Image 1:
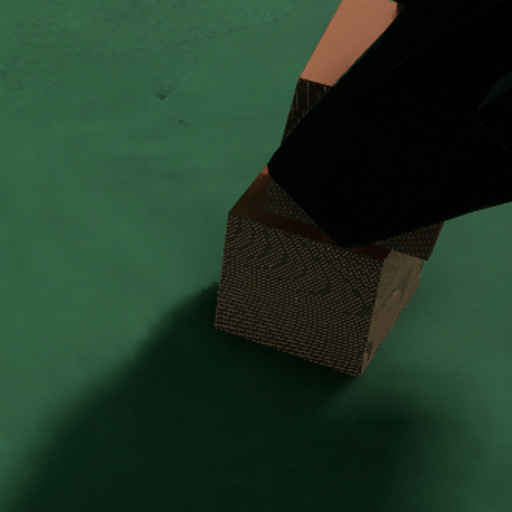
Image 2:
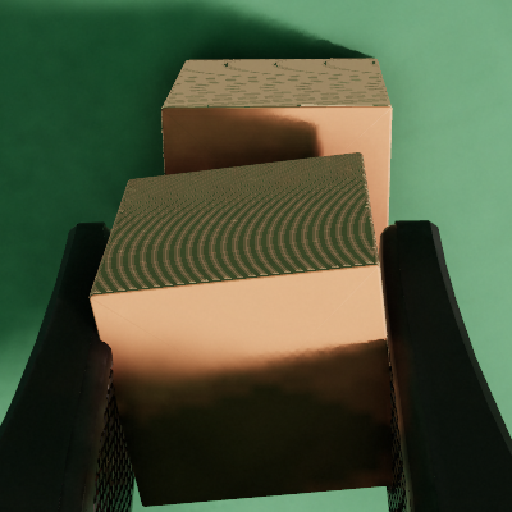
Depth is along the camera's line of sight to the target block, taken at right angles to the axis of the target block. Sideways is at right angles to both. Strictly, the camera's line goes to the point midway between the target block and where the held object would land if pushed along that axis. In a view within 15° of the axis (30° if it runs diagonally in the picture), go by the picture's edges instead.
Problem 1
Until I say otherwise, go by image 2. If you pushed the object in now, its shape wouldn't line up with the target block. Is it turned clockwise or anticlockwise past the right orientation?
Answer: It's turned anticlockwise past it.
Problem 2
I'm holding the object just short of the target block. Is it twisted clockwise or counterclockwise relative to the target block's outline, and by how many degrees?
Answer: Counterclockwise, 7 degrees.
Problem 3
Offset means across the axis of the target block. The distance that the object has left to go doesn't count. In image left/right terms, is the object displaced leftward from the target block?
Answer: Yes
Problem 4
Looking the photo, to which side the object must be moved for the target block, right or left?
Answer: Right
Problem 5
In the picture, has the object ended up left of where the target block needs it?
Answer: Yes
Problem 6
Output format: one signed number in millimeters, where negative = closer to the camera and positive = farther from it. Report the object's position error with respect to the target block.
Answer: 6.0
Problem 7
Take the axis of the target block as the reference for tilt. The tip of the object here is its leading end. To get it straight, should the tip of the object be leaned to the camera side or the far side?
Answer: Lean it 6° to the far side.
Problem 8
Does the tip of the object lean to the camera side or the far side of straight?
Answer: It leans to the camera side, by 6°.
